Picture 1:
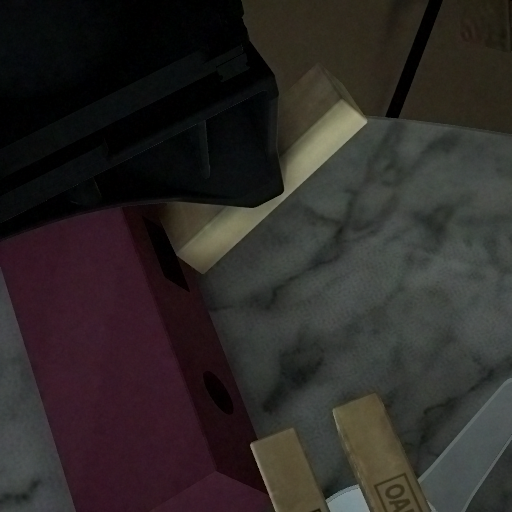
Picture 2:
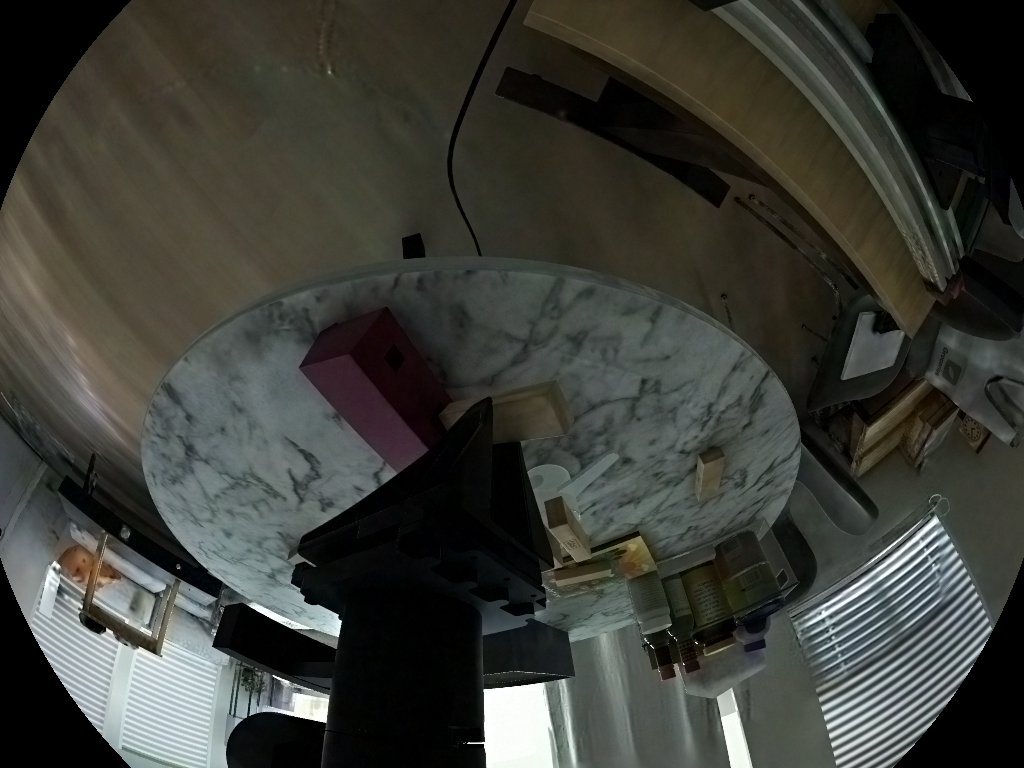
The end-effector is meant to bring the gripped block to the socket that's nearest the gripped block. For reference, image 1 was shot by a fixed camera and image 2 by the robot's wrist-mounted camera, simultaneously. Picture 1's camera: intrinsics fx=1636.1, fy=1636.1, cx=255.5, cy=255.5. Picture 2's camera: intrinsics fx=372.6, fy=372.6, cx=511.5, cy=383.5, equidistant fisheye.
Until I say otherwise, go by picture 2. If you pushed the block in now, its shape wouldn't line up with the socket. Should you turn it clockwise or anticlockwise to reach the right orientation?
Turn it anticlockwise.

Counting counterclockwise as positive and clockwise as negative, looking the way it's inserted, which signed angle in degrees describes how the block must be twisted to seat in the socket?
15°

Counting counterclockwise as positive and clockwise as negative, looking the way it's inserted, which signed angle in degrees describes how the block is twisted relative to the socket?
-15°

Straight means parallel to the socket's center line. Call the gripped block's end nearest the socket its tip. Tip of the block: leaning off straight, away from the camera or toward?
Away

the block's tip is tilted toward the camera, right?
no

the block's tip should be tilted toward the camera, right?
yes

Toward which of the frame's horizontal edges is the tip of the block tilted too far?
Toward the bottom edge

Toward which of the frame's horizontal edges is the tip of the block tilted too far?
Toward the bottom edge

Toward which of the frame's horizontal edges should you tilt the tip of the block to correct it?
Toward the top edge

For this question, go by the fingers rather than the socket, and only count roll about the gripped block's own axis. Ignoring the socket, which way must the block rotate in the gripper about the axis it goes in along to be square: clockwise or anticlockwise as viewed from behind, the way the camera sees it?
anticlockwise
